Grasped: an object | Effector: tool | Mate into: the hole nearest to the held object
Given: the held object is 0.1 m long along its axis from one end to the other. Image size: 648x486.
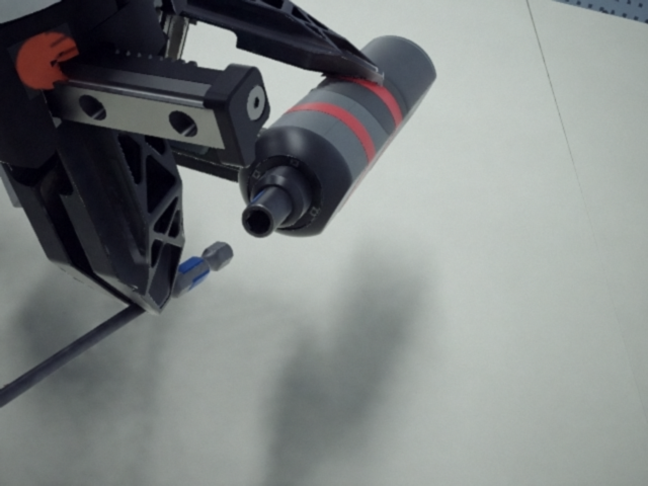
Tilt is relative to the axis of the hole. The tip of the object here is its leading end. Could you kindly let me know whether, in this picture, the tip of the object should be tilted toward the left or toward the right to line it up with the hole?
The tip should be tilted toward the left.
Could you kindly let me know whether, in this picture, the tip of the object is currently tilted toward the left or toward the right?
The tip is tilted toward the right.
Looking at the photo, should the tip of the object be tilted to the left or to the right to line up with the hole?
To the left.
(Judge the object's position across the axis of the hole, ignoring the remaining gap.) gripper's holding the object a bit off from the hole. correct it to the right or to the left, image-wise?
to the right
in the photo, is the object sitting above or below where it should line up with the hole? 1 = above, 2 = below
2
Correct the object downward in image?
No
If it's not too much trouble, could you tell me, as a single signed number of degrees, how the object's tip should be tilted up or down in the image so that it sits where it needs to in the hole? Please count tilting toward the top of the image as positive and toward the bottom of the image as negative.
-2°
